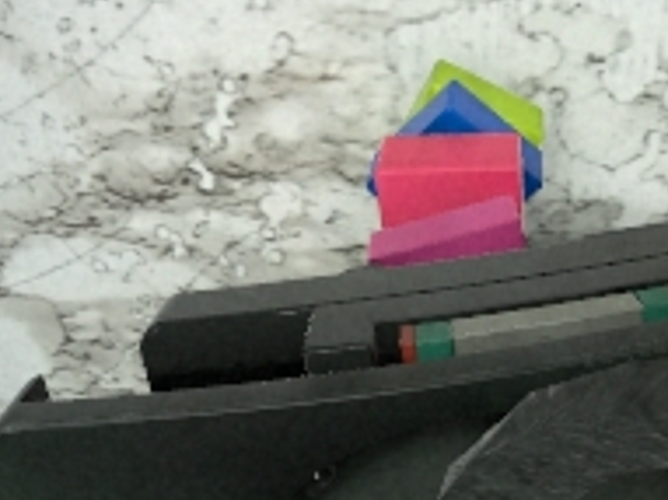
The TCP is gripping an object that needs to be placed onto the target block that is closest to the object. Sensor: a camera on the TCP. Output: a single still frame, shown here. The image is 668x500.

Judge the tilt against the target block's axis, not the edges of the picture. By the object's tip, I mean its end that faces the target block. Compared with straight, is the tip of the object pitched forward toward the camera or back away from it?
The tip is pitched back away from the camera.

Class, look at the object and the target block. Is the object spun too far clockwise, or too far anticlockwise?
anticlockwise

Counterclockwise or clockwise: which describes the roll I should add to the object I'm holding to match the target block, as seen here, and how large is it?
Clockwise, 12°.

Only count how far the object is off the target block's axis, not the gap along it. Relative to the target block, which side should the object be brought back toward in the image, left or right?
Left

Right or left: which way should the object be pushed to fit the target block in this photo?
It should be pushed to the left.

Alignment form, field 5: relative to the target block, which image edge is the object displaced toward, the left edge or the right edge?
Right edge

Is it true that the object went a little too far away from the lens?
Yes

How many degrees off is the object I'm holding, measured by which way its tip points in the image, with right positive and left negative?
-5°

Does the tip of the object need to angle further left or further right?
Further right

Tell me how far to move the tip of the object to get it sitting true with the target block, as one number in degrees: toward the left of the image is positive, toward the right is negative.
-5°
